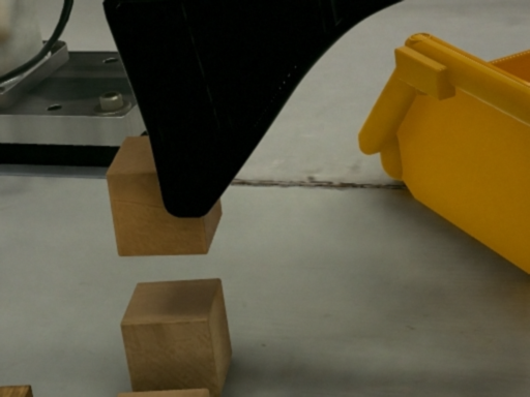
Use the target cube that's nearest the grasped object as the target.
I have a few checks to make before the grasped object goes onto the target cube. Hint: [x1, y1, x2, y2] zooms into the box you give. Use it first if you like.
[100, 160, 290, 350]
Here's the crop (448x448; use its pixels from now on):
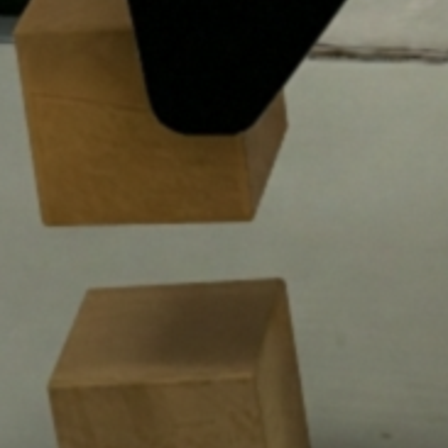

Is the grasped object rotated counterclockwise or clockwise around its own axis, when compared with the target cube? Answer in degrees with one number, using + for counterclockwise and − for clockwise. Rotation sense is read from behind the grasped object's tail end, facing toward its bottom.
-1

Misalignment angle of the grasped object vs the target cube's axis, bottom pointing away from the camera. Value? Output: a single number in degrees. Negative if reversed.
1

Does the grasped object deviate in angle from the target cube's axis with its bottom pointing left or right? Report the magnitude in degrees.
left, 1°

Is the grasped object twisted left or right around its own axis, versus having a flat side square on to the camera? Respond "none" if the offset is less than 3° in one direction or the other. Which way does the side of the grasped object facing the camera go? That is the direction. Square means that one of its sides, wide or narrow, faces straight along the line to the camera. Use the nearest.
left

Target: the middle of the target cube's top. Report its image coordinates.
[167, 328]

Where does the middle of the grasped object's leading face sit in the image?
[167, 178]

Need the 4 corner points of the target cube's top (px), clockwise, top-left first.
[85, 285], [287, 274], [255, 373], [43, 384]

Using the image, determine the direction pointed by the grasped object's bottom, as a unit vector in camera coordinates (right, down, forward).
[0.10, 0.90, 0.42]

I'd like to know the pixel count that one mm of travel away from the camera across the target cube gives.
3.1

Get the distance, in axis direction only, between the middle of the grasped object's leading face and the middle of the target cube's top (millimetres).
23 mm

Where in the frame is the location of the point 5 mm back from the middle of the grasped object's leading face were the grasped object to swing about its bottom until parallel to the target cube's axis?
[162, 145]

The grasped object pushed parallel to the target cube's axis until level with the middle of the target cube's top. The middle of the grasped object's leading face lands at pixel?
[191, 325]

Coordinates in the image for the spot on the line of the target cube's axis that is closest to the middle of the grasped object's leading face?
[143, 181]
